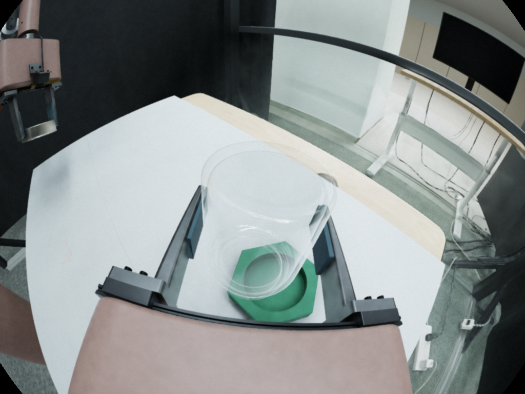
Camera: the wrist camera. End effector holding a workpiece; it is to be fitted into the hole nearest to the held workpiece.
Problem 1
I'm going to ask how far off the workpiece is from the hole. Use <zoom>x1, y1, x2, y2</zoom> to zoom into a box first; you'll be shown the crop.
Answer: <zoom>160, 120, 380, 340</zoom>
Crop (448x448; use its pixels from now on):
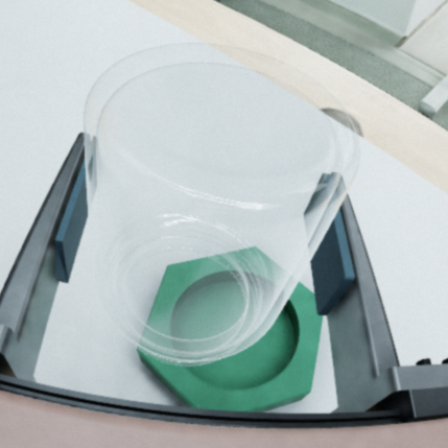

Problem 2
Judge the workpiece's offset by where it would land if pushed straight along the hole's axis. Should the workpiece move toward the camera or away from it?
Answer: away

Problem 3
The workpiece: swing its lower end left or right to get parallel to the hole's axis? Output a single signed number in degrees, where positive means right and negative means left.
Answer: 6

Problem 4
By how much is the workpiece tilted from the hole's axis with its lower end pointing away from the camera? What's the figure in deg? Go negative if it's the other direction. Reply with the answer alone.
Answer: -7

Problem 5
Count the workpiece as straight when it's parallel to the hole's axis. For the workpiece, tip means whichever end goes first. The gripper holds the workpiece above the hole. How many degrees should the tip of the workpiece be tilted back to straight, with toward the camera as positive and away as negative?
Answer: -7°
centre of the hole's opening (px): (235, 327)
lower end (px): (183, 302)
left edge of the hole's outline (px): (170, 319)
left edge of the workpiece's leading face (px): (114, 288)
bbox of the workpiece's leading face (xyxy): [112, 246, 252, 366]
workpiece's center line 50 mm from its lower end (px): (200, 229)
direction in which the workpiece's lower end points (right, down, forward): [-0.16, 0.75, 0.64]
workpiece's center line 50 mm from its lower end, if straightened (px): (182, 242)
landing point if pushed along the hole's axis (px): (184, 326)
